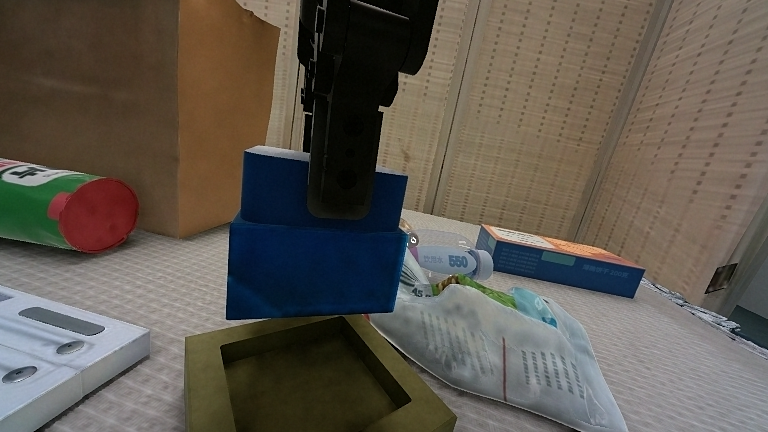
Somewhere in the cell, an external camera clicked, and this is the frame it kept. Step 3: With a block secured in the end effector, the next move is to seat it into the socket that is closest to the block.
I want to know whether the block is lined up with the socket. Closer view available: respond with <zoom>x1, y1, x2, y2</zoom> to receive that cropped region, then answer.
<zoom>140, 82, 490, 432</zoom>
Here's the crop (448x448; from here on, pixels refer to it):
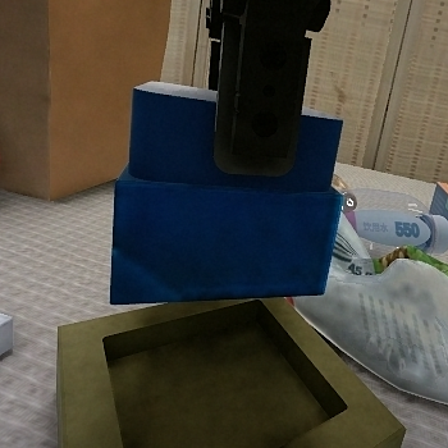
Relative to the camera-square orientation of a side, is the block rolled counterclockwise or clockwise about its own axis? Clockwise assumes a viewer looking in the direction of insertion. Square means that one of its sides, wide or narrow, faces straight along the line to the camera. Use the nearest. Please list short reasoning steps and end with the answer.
Across its lower end, its midline runs from (127, 249) to (298, 249)
Square to the camera, that would run from (130, 243) to (300, 254)
So it's rolled about 8° counterclockwise
Answer: Counterclockwise
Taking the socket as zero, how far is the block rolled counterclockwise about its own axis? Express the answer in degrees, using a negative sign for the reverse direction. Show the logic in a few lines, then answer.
Across its lower end, its midline runs from (127, 249) to (298, 249)
Matched to the socket, that would run from (127, 263) to (289, 239)
So it's rolled about 18° clockwise
Answer: -18
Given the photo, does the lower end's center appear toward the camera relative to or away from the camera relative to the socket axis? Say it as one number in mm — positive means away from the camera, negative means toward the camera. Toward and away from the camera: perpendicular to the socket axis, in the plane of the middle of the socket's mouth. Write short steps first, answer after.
Lower end at (220, 249), socket at (220, 371)
Gap along the axis ≈ 35.1 mm
Pushed straight in, it lands at (209, 326)
Its miss has a component of 44.2 px away from the camera
Scale that way ≈ 1.94 px/mm
Offset = 44.2 / 1.94 = 22.8 mm
Answer: +22.8
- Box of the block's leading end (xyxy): [108, 214, 325, 305]
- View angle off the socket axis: 46 deg
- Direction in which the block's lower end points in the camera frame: [-0.17, 0.96, 0.23]
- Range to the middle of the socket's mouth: 14.5 cm
